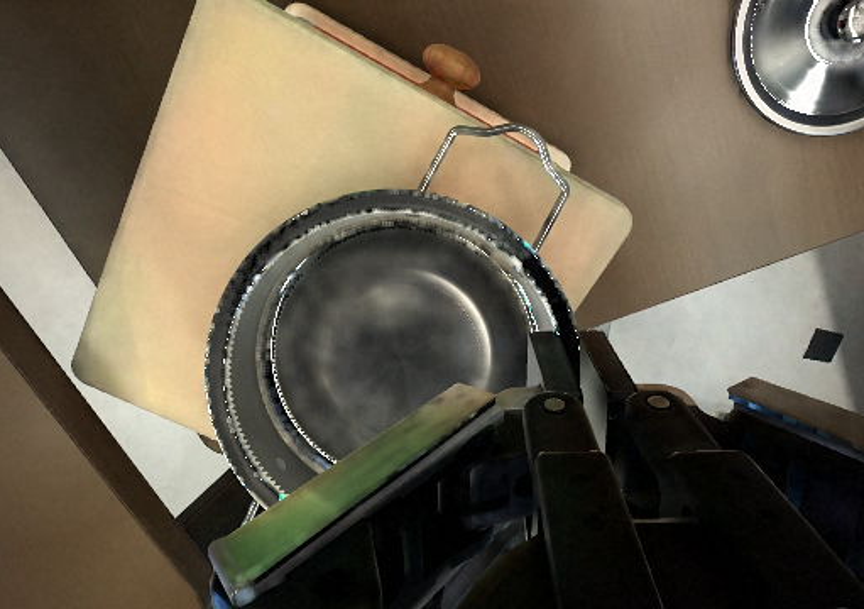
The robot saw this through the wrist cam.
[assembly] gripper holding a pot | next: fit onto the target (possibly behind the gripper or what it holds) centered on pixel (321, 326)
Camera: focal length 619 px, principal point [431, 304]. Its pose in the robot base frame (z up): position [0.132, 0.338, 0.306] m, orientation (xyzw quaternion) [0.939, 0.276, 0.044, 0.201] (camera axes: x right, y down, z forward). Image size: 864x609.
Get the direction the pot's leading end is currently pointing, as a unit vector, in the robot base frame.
[0.15, -0.24, -0.96]
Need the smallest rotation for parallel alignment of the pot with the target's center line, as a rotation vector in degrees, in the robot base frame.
[14, 8, 0]
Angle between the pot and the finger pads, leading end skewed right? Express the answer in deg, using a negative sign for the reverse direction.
0
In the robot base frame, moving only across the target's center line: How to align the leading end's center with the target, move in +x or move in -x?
-x
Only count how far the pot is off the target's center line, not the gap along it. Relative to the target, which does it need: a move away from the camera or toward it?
away
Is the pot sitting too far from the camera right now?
No
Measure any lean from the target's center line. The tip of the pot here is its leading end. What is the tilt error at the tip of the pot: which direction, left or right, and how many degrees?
Right, 5°
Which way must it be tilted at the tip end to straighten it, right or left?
left
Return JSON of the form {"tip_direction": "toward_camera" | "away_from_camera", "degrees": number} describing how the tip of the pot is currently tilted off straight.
{"tip_direction": "away_from_camera", "degrees": 16}
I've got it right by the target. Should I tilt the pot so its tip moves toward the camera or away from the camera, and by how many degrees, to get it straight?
Tip toward the camera, 16°
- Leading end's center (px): [401, 357]
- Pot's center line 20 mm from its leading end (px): [396, 372]
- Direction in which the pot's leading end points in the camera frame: [0.02, -0.13, 0.99]
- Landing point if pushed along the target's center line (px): [406, 322]
